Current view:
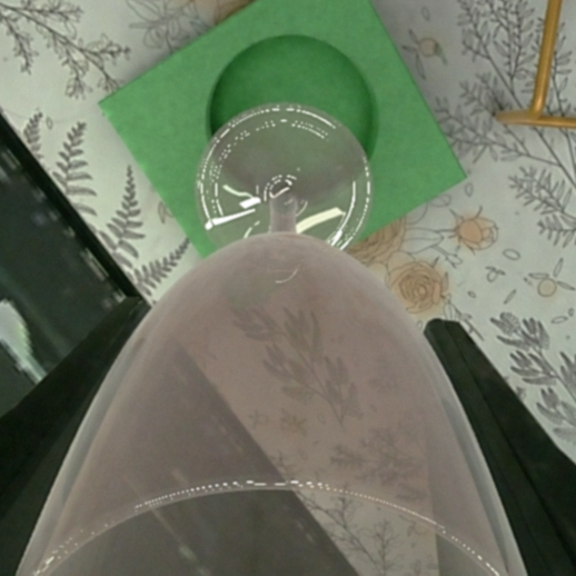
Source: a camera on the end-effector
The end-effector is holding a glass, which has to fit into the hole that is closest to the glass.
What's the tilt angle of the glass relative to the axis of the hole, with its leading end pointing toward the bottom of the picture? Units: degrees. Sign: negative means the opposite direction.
-1.4
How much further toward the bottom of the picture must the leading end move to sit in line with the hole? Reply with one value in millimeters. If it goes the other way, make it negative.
-24.9
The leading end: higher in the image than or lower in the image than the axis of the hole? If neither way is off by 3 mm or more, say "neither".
lower
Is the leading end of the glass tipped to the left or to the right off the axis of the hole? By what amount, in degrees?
right, 1.0 degrees
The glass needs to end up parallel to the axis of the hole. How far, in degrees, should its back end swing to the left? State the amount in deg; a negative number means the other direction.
-1.0
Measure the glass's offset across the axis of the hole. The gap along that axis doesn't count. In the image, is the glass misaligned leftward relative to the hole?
Yes
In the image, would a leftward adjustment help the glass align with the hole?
No
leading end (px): (283, 191)
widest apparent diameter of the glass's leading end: 177 px
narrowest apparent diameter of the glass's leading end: 171 px
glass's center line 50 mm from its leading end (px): (282, 227)
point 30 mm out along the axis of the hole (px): (294, 132)
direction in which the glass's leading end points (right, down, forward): [0.00, -0.27, 0.96]
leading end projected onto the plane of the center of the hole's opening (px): (283, 183)
